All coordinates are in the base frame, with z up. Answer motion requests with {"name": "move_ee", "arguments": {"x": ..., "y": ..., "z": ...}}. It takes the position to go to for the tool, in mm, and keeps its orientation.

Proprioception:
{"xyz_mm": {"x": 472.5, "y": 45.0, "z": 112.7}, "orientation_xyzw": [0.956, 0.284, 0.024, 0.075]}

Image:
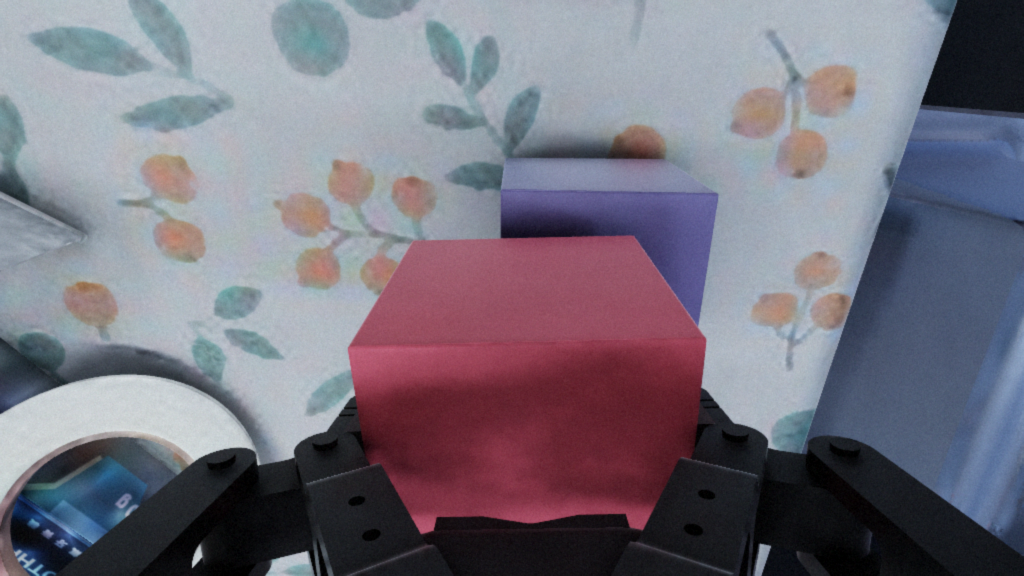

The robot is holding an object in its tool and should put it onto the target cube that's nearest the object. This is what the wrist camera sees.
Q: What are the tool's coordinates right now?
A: {"x": 472.5, "y": 45.0, "z": 112.7}
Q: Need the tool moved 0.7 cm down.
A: {"name": "move_ee", "arguments": {"x": 472.5, "y": 45.0, "z": 105.7}}
